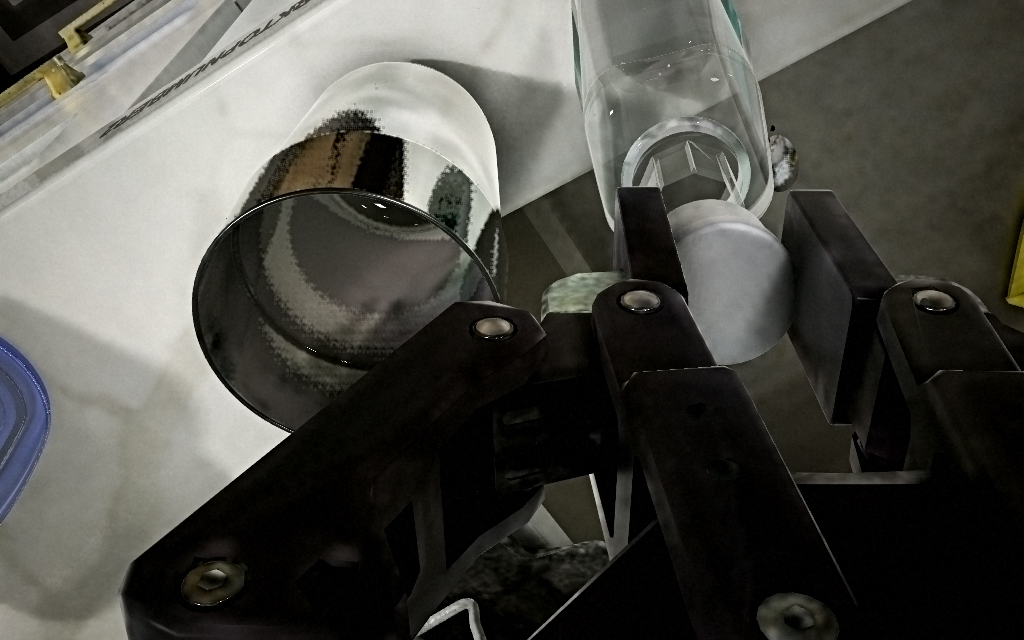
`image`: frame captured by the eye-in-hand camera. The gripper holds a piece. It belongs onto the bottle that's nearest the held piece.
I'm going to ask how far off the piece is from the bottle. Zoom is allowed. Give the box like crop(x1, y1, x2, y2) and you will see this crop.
crop(560, 80, 830, 350)
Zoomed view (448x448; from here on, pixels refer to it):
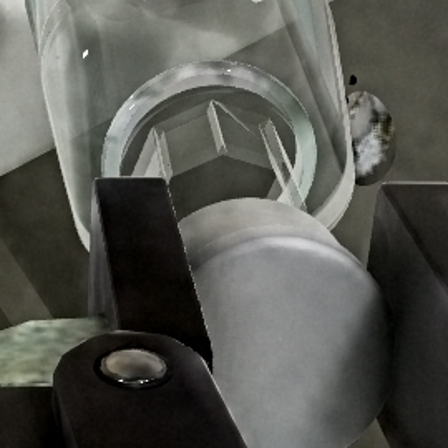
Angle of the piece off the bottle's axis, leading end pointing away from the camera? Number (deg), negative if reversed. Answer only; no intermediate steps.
13.9
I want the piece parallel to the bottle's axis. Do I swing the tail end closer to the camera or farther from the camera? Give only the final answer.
farther
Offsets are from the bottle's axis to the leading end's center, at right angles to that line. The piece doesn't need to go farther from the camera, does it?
No, it doesn't.
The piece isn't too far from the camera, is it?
Yes, it is.
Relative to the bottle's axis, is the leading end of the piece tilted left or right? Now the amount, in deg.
5.6° left
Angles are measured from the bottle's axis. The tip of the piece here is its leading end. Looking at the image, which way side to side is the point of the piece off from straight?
Left
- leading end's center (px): (242, 305)
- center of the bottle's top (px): (221, 219)
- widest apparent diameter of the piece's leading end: 226 px
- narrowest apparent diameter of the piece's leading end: 209 px
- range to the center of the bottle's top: 18.7 cm
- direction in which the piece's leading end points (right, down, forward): [0.01, -0.33, 0.95]
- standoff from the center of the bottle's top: 10.6 mm
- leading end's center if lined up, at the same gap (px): (233, 267)
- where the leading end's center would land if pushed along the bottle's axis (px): (230, 256)
